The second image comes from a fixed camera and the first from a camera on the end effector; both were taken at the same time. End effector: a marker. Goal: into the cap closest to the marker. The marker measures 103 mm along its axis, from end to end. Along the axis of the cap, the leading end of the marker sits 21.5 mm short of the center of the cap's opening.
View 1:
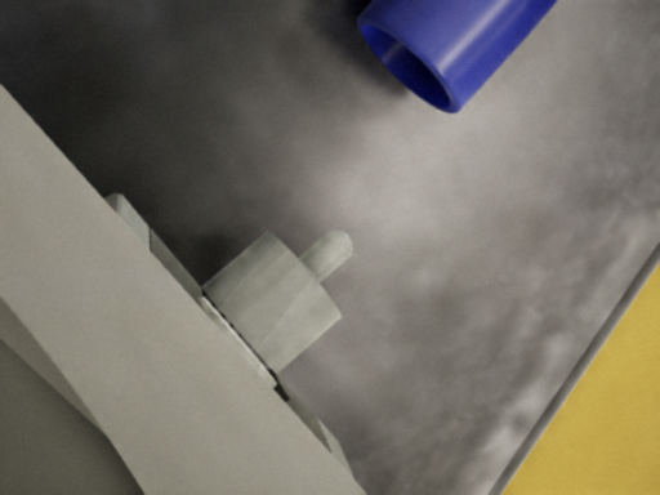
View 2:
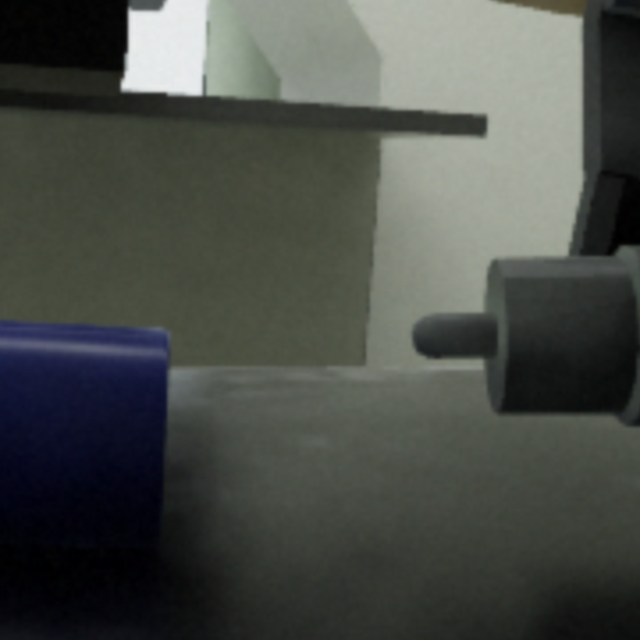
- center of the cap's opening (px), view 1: (406, 67)
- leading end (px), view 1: (348, 236)
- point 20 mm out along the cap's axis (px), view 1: (303, 181)
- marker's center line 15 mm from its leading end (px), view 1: (256, 315)
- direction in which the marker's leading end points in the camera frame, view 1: [0.75, -0.64, 0.15]
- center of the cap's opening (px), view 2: (165, 437)
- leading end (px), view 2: (411, 336)
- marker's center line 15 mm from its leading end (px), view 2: (583, 335)
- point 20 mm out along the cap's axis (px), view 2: (401, 446)
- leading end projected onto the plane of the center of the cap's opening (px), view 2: (170, 324)
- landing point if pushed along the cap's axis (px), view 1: (464, 107)
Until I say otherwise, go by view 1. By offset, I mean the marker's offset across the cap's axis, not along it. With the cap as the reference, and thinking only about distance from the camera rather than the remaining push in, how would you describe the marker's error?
Closer to the camera than the target
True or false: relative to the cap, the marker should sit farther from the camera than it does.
True
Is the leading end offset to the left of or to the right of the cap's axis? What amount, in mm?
right, 8.9 mm
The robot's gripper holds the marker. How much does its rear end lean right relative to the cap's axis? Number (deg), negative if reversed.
-7
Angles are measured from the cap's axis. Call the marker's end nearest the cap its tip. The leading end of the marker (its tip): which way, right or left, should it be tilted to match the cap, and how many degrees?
Left, 7°
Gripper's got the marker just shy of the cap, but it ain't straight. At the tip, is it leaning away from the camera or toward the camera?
Away
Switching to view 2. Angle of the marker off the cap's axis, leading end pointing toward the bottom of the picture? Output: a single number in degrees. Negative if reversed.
2
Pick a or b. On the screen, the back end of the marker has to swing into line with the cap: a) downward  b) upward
a
